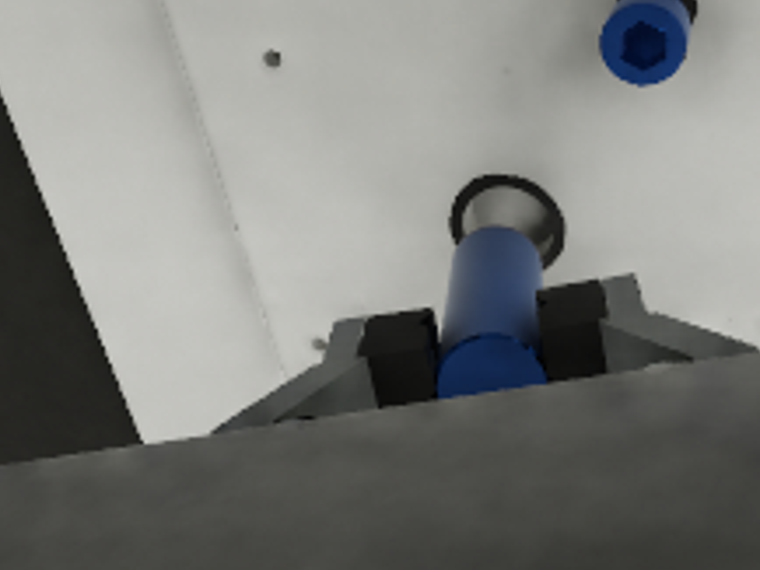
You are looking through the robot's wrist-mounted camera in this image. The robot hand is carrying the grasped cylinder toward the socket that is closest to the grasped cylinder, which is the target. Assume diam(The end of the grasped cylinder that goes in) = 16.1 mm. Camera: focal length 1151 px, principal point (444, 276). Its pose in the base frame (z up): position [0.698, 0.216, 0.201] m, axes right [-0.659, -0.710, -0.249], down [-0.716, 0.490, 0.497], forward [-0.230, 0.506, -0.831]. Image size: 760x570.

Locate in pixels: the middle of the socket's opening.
(507, 228)

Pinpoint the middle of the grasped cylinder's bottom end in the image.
(496, 267)

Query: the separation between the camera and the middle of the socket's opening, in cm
21.3 cm

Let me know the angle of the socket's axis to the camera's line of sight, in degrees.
30°

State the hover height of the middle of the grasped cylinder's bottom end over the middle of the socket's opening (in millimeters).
10.6 mm

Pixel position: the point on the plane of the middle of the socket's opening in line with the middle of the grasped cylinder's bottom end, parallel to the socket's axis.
(508, 239)

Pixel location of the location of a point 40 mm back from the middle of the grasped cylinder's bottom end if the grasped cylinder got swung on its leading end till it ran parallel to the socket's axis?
(439, 398)

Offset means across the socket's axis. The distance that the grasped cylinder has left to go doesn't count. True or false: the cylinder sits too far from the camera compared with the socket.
True

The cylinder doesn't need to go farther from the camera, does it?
No, it doesn't.

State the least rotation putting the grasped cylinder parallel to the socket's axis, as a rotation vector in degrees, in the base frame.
[-16, -1, 0]

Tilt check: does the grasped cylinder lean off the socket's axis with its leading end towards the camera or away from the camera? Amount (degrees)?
Away, 15°

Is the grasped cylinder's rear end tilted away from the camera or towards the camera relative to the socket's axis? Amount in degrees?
Towards, 15°

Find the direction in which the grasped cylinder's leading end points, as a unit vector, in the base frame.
[-0.02, 0.28, -0.96]

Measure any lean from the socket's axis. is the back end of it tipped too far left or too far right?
right

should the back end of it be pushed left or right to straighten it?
left
